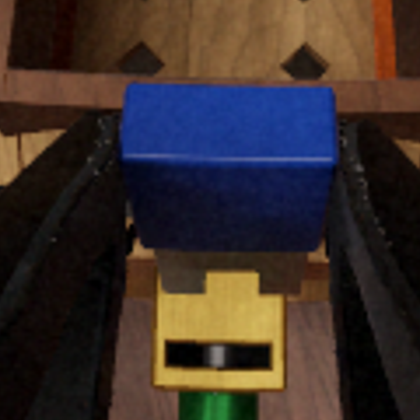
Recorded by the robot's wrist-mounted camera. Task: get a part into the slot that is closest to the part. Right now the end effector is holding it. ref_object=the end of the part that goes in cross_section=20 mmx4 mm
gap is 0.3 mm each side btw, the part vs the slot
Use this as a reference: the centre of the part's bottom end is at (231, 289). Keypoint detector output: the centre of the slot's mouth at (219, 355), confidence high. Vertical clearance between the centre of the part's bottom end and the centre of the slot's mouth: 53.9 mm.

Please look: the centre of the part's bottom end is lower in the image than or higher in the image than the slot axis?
Higher
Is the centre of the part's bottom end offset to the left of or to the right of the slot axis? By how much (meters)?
Right, 0.0019 m
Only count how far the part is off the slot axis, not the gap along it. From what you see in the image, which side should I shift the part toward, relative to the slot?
The left
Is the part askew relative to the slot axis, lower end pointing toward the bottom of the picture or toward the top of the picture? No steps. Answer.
Down
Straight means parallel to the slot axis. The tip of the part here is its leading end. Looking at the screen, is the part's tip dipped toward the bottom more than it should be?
Yes
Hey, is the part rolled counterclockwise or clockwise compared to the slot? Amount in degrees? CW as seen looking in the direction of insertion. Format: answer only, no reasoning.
0°
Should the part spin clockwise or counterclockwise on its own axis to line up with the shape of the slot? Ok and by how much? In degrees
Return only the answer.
0°
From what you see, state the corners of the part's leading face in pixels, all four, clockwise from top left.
(168, 278), (295, 280), (296, 299), (167, 296)
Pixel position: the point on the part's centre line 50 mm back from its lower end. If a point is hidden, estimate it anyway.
(229, 125)
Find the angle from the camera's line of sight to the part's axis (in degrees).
20°
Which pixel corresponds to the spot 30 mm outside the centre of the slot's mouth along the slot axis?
(218, 353)
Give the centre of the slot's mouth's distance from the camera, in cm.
18.8 cm
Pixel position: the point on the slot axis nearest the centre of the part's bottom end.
(218, 352)
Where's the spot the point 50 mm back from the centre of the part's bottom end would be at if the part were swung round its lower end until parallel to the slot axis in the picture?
(238, 246)
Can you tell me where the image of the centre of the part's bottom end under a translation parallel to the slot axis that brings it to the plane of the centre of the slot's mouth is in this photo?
(228, 310)
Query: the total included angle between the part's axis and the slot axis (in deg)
15°
